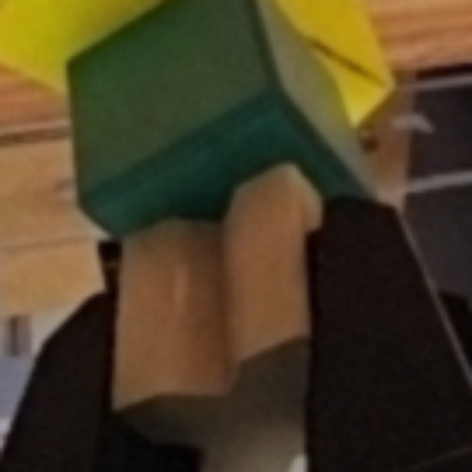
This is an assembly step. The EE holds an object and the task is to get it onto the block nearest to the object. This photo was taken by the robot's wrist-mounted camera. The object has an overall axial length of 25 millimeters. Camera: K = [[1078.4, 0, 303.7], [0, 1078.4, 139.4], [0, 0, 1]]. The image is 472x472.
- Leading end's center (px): (256, 254)
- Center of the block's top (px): (238, 216)
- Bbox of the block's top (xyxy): [72, 90, 389, 320]
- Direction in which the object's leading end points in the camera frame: [-0.06, -0.69, 0.72]
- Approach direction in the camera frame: [-0.21, -0.67, 0.71]
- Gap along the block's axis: 3.3 mm
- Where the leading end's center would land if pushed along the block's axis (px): (252, 235)
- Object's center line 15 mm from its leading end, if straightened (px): (279, 350)
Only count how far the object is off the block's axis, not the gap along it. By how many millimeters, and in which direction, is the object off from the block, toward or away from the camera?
4.2 mm away from the camera
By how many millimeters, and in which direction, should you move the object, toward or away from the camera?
4.2 mm toward the camera
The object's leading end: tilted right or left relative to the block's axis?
Right
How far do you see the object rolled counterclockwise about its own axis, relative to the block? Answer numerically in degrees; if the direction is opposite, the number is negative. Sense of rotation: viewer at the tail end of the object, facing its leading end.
1
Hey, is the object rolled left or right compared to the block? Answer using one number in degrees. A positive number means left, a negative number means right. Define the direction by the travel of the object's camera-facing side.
1
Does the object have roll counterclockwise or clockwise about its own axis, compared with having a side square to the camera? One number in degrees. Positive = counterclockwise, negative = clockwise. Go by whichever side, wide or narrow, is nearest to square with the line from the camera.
31
